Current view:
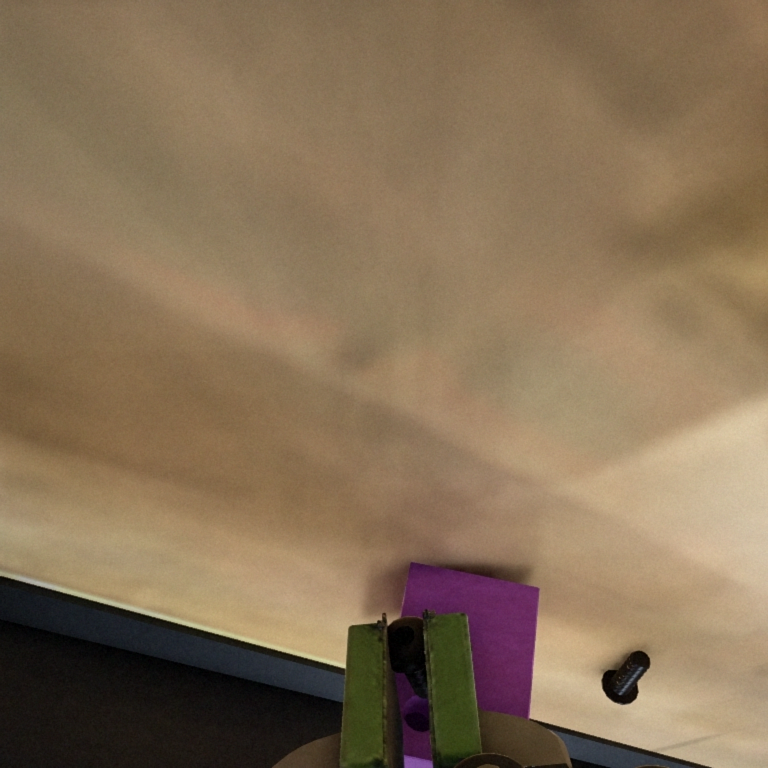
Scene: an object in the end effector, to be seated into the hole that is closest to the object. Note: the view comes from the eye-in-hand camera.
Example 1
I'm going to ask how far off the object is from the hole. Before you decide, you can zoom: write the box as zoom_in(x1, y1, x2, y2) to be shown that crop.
zoom_in(320, 598, 490, 768)
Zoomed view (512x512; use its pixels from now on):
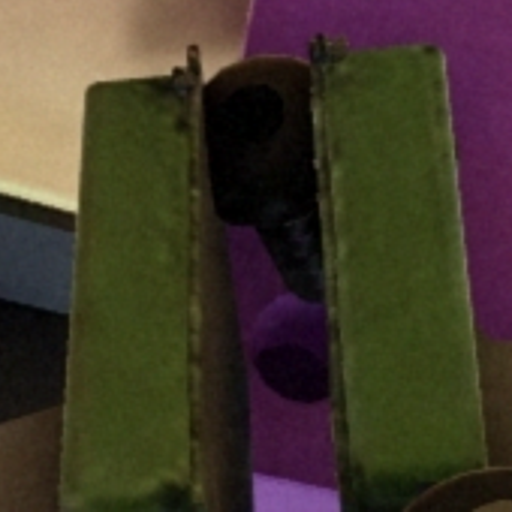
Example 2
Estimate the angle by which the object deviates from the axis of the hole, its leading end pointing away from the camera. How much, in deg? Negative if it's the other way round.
-1
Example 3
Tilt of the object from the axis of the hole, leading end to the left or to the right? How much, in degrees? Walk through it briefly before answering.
Leading end at [327, 266]
10 mm back along its center line: [290, 191]
If it were straight, that would be at [345, 211]
The difference has a component of 59.0 px to the left
At about 16.68 px/mm, that's 59.0 / 16.68 = 3.5 mm
Its rear end leans asin(3.5 / 10) = 20° that way, so its leading end points to the right
So: 20° right
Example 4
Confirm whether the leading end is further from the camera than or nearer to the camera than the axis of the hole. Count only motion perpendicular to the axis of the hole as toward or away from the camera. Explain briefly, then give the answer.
Leading end at [327, 266], hole at [304, 346]
Gap along the axis ≈ 8.8 mm
Pushed straight in, it lands at [313, 309]
Its miss has a component of 37.6 px further from the camera
Scale that way ≈ 15.24 px/mm
Offset = 37.6 / 15.24 = 2.5 mm
So: Further
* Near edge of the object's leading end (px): [312, 310]
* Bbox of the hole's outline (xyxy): [250, 291, 358, 403]
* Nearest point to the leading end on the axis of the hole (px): [318, 304]
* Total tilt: 21°
